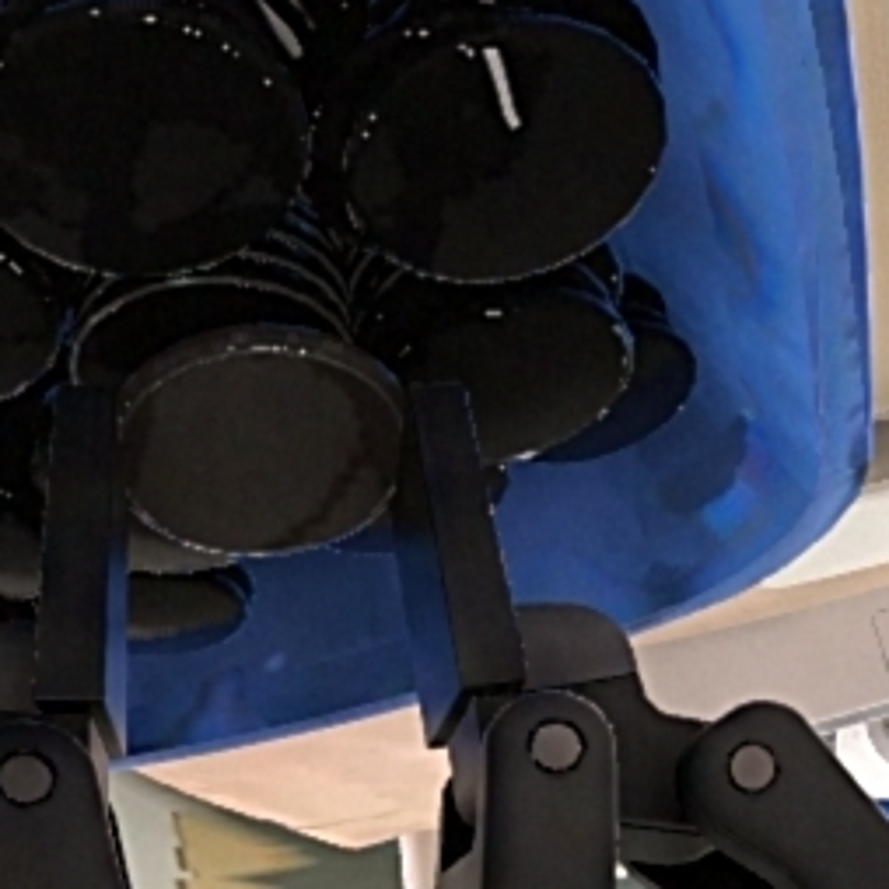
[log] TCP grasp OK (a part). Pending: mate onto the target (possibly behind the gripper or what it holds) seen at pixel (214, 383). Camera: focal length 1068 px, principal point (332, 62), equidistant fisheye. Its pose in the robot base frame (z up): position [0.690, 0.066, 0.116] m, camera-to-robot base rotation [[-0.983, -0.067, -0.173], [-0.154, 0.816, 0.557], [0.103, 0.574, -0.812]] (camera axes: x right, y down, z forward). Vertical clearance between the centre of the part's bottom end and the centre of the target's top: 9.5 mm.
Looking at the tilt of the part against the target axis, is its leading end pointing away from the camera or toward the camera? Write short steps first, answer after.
If it were straight, the part would be seen about 55° from end-on
It's seen about 44° from end-on
Its back end leans 55 - 44 = 11° toward the camera, so its leading end points away from the camera
Answer: away

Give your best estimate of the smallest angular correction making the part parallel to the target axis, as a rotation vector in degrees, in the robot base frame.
[-11, -2, 0]

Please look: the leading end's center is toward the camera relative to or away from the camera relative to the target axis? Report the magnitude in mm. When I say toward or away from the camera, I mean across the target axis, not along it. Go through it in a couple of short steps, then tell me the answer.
Leading end at (260, 441), target at (214, 383)
Gap along the axis ≈ 9.5 mm
Pushed straight on, it lands at (256, 379)
Its miss has a component of 1.9 px toward the camera
Scale that way ≈ 4.87 px/mm
Offset = 1.9 / 4.87 = 0.4 mm
Answer: 0.4 mm toward

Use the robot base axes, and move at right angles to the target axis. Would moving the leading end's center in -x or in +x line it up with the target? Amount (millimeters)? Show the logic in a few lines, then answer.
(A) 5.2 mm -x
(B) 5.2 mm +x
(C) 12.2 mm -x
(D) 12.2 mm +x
Move right ≈ -5.3 mm, along [-0.99, -0.12, 0.00]
Move away from the camera ≈ 0.4 mm, along [-0.12, 0.99, 0.00]
x: -5.3 × -0.99 + 0.4 × -0.12 = 5.2 mm
Answer: B

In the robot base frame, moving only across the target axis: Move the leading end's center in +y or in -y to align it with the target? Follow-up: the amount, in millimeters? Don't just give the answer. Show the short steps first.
Move right ≈ -5.3 mm, along [-0.99, -0.12, 0.00]
Move away from the camera ≈ 0.4 mm, along [-0.12, 0.99, 0.00]
y: -5.3 × -0.12 + 0.4 × 0.99 = 1.0 mm
Answer: 1.0 mm +y

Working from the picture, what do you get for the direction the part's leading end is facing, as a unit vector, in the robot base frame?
[-0.03, 0.19, -0.98]

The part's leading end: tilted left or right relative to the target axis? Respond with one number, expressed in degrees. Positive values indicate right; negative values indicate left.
+1
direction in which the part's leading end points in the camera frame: [-0.10, -0.40, 0.91]
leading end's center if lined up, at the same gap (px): (216, 445)
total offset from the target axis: 5.3 mm
